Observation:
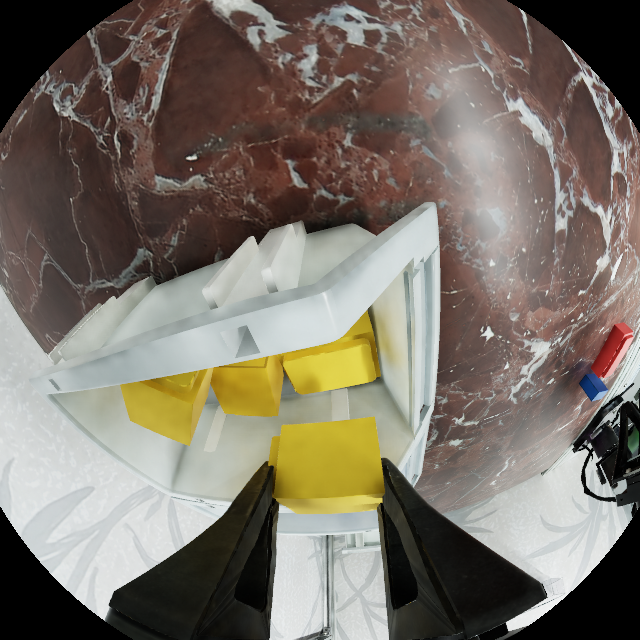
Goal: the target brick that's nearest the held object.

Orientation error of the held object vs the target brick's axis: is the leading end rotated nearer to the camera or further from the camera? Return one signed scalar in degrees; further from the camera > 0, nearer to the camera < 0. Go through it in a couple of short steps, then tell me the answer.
If it were straight, the held object would be seen about 61° from end-on
It's seen about 63° from end-on
Its tail end leans 63 - 61 = 2° further from the camera, so its leading end points nearer to the camera
Answer: -2
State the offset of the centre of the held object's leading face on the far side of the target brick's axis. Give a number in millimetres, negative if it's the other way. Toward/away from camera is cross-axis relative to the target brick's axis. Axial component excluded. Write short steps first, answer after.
Leading end at (332, 438), target brick at (331, 372)
Gap along the axis ≈ 29.6 mm
Pushed straight on, it lands at (330, 389)
Its miss has a component of 16.9 px further from the camera
Scale that way ≈ 1.3 px/mm
Offset = 16.9 / 1.3 = 13.0 mm
Answer: 13.0
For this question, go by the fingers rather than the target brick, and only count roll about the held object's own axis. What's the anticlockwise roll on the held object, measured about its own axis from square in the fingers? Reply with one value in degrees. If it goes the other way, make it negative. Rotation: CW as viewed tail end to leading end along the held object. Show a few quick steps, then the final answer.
Across its leading end, its midline runs from (291, 441) to (375, 434)
Square in the fingers, that would run from (290, 438) to (375, 436)
So it's rolled about 8° anticlockwise
Answer: 8
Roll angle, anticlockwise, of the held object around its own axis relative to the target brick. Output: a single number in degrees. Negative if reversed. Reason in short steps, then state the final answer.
Across its leading end, its midline runs from (291, 441) to (375, 434)
Matched to the target brick, that would run from (292, 443) to (375, 432)
So it's rolled about 5° clockwise
Answer: -5
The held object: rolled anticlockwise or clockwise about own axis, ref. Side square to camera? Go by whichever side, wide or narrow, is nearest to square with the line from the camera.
Anticlockwise
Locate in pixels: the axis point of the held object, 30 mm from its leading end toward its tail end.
(334, 502)
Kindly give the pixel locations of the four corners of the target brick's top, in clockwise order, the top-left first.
(280, 361), (369, 342), (377, 381), (298, 396)
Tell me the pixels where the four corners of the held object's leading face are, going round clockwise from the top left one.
(281, 424), (374, 415), (375, 448), (299, 455)
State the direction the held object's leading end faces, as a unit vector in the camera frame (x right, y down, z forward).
[0.01, -0.59, 0.81]
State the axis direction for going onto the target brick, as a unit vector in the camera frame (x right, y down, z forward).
[0.00, -0.57, 0.82]
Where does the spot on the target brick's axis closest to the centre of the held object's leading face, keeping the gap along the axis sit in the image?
(333, 423)
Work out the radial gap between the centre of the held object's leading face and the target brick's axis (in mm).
13.0 mm
